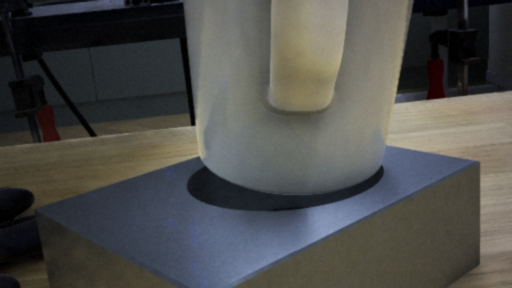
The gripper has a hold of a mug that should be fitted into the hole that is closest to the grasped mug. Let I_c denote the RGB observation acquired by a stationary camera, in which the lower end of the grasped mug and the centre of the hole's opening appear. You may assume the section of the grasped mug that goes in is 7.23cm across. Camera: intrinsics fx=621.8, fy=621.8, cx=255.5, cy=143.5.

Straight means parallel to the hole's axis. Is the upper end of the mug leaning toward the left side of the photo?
No

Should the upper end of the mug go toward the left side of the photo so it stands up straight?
Yes

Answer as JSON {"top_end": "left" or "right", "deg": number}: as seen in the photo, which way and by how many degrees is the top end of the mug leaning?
{"top_end": "right", "deg": 6.3}

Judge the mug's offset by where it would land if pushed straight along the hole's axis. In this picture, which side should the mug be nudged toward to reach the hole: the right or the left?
It should be nudged toward the left.

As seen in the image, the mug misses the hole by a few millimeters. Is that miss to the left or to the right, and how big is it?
To the right, 2.9 mm

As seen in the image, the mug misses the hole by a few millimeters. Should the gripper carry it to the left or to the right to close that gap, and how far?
To the left, 2.9 mm

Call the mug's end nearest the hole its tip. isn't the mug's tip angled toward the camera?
no

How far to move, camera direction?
3.5 mm toward the camera.
